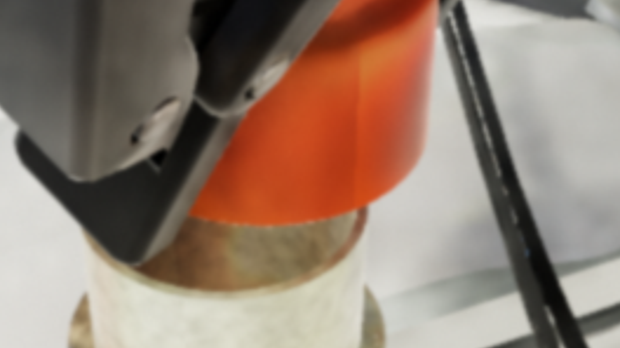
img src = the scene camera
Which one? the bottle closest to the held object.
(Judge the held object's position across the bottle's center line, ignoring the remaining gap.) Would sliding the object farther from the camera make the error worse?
Yes
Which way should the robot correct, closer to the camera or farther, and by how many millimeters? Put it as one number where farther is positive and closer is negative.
-5.1 mm
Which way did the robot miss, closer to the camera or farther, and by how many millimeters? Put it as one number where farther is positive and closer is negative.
+5.1 mm
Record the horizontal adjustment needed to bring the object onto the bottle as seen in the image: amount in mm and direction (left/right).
5.4 mm left
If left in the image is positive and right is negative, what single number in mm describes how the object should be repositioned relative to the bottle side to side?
+5.4 mm
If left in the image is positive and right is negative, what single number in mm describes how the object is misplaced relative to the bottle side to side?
-5.4 mm
